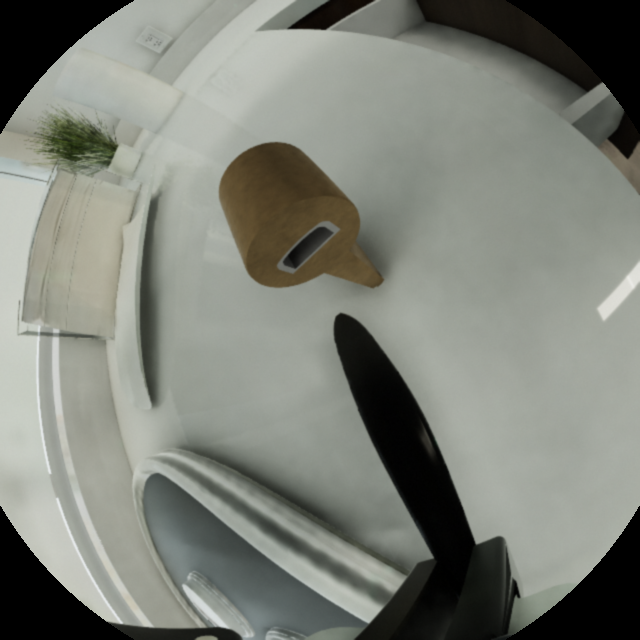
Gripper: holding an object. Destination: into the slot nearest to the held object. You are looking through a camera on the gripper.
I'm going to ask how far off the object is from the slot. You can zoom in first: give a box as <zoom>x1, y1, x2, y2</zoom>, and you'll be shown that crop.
<zoom>90, 140, 430, 480</zoom>
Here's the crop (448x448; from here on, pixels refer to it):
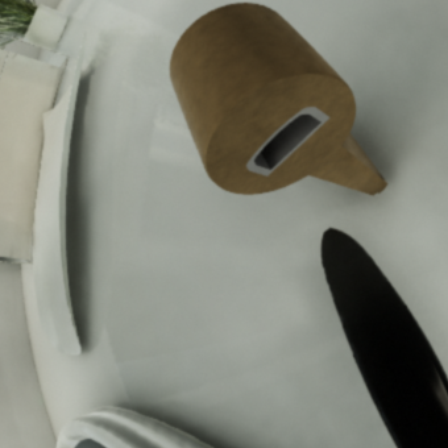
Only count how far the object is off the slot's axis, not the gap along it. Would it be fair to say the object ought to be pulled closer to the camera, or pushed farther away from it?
pulled
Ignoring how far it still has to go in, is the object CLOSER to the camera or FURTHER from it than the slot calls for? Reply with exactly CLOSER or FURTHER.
FURTHER
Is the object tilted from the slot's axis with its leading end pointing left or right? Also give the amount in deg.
1 degree right
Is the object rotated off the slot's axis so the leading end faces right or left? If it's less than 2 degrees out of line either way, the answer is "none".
none
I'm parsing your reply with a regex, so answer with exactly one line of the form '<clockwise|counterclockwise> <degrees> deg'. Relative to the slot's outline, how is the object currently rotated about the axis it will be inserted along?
clockwise 17 deg
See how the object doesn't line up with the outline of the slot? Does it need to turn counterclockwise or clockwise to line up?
counterclockwise
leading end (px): (327, 230)
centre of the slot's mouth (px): (285, 141)
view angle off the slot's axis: 53 degrees
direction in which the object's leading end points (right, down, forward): [-0.42, -0.82, 0.38]
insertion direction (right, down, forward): [-0.45, -0.82, 0.36]
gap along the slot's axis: 12 mm
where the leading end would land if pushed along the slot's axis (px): (299, 182)
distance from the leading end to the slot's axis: 14 mm
